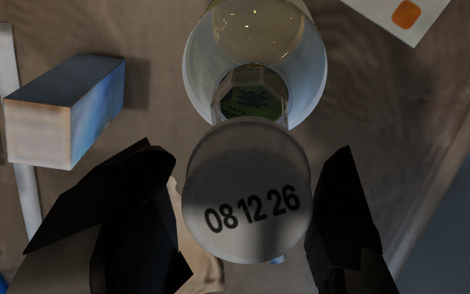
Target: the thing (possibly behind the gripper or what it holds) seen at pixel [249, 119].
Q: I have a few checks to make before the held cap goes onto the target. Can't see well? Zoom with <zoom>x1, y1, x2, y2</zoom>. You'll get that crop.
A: <zoom>110, 54, 350, 294</zoom>
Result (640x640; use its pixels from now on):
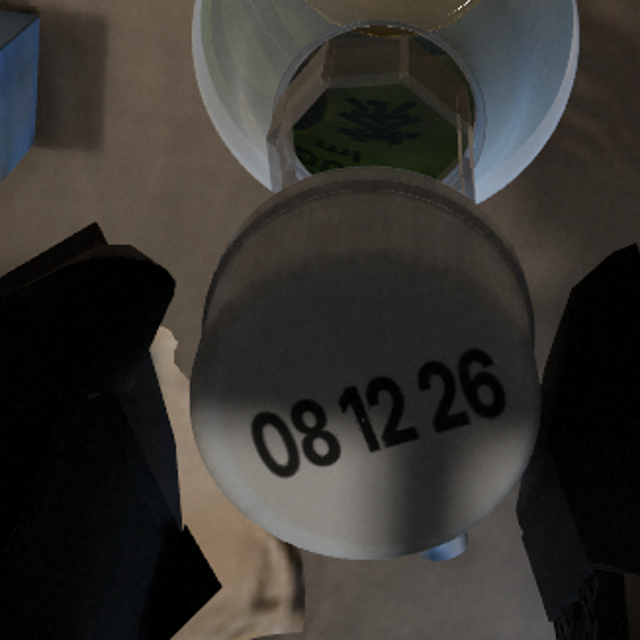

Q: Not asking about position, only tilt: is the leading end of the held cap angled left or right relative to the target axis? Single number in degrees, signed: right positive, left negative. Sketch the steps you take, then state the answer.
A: Leading end at [369, 314]
20 mm back along its center line: [364, 412]
If it were straight, that would be at [362, 424]
The difference has a component of 0.4 px right
At about 11.68 px/mm, that's 0.4 / 11.68 = 0.0 mm
Its tail end leans asin(0.0 / 20) = 0° that way
Final answer: 0

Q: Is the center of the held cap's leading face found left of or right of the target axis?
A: Right

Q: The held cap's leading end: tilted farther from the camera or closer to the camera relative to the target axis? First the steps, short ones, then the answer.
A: Leading end at [369, 314]
20 mm back along its center line: [364, 412]
If it were straight, that would be at [362, 424]
The difference has a component of 11.9 px closer to the camera
At about 9.88 px/mm, that's 11.9 / 9.88 = 1.2 mm
Its tail end leans asin(1.2 / 20) = 3° that way, so its leading end points farther from the camera
Final answer: Farther

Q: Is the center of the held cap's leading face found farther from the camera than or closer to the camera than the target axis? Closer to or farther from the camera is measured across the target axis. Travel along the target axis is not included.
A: Farther

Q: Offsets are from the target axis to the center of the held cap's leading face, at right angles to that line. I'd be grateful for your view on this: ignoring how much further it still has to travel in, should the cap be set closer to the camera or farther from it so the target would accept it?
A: closer

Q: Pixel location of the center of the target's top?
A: [371, 174]

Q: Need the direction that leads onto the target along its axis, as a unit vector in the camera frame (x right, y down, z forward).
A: [0.05, -0.42, 0.90]

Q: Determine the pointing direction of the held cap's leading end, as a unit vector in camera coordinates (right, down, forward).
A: [0.05, -0.37, 0.93]

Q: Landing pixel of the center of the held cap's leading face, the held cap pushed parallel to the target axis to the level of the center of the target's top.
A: [375, 197]
